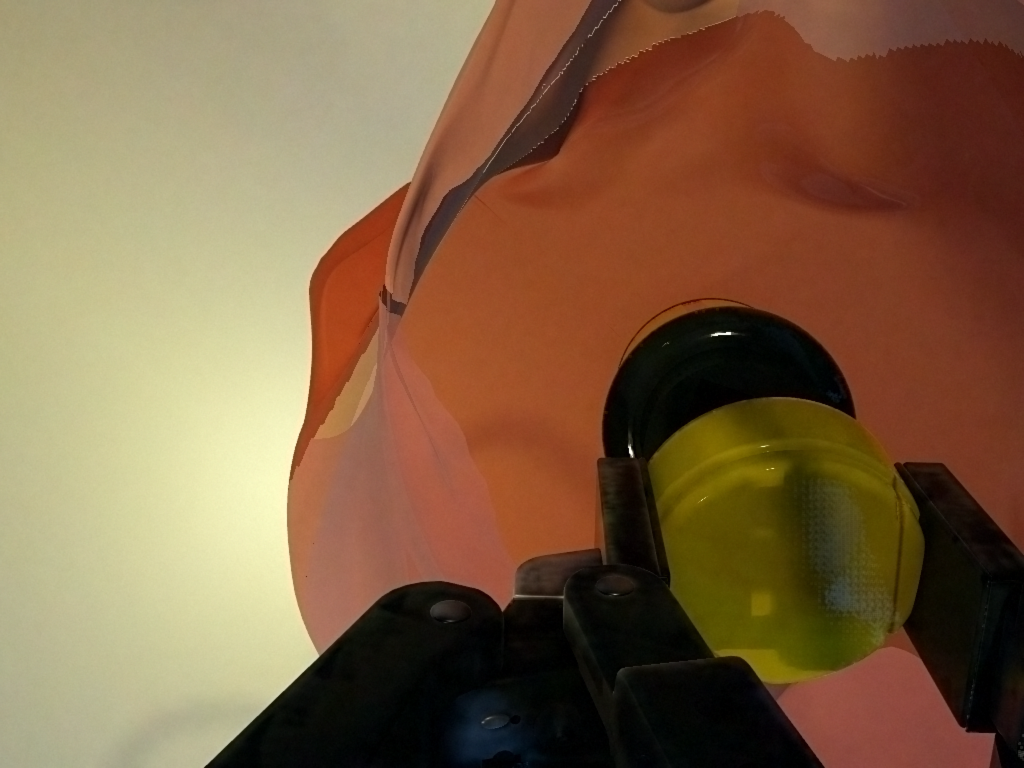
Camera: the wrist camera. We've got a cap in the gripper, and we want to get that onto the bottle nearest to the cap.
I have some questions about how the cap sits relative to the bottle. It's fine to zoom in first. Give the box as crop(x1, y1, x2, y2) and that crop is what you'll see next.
crop(564, 240, 1024, 700)
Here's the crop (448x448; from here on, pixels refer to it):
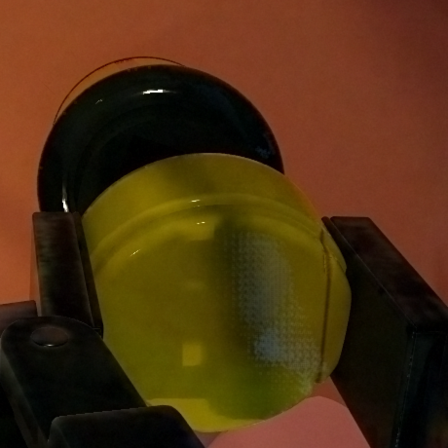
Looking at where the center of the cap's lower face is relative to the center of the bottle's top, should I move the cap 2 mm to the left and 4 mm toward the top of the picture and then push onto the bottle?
Not yet. Swing the cap's rear end 5.7° to the left and 23.2° toward the top of the picture, pivoting on its leading end. Then make that move, and guide it straight on.
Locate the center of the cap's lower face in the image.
[194, 263]
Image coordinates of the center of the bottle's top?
[169, 209]
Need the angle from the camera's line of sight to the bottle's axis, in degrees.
10.1
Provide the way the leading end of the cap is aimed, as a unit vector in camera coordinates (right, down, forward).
[0.02, -0.48, 0.88]
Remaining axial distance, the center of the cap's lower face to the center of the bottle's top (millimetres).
Can't tell exactly when looking along the axis: about 18 to 39 mm. A side view would help.
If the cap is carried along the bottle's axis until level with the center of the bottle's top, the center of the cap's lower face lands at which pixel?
[180, 233]
